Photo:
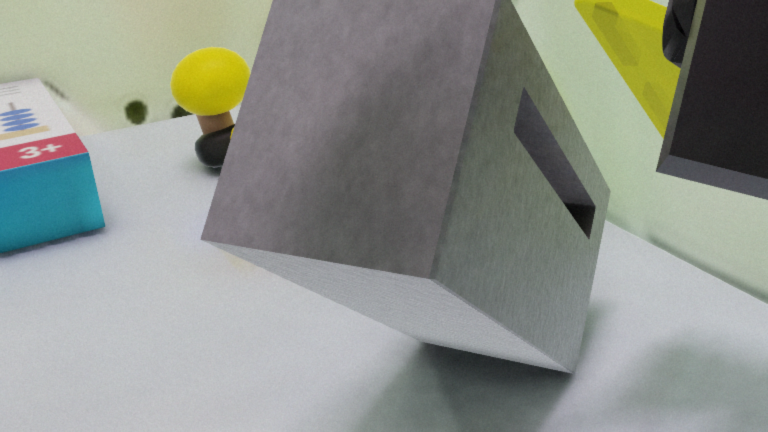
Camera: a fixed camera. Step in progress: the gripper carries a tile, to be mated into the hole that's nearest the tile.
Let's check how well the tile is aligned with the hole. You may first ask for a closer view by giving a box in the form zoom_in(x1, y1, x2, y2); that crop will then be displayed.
zoom_in(428, 0, 768, 340)
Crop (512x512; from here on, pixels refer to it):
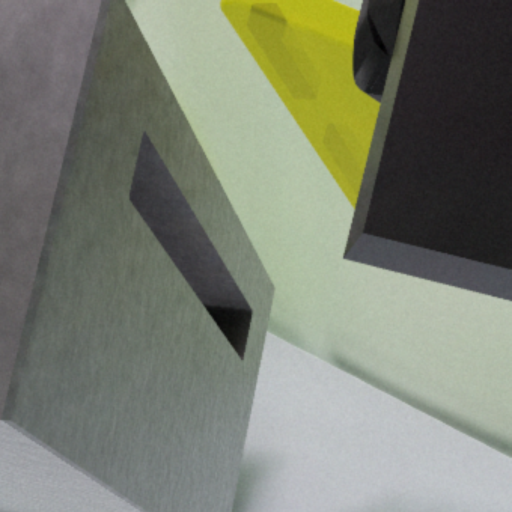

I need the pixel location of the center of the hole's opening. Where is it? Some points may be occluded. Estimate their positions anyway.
(201, 264)

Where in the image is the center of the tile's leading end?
(305, 115)

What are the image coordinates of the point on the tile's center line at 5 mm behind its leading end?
(339, 116)

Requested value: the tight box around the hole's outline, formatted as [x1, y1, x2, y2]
[128, 129, 252, 361]

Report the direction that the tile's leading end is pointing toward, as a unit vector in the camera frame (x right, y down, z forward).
[-0.80, -0.12, 0.59]

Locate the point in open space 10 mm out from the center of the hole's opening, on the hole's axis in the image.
(267, 271)

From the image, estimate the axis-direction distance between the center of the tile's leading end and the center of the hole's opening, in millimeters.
13.1 mm

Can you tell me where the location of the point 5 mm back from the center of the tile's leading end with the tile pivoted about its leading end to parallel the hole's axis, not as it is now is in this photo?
(340, 117)

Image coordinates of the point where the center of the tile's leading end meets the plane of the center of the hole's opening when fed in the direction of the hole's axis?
(217, 111)

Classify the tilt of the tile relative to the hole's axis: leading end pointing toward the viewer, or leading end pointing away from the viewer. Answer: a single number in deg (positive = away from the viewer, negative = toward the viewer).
9

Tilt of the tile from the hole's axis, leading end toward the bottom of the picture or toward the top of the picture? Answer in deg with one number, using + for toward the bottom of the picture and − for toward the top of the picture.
1

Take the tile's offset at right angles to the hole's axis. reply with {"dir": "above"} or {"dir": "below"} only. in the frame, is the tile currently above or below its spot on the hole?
{"dir": "above"}

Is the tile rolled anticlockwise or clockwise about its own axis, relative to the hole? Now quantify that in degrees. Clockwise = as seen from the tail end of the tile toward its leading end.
clockwise, 1 deg
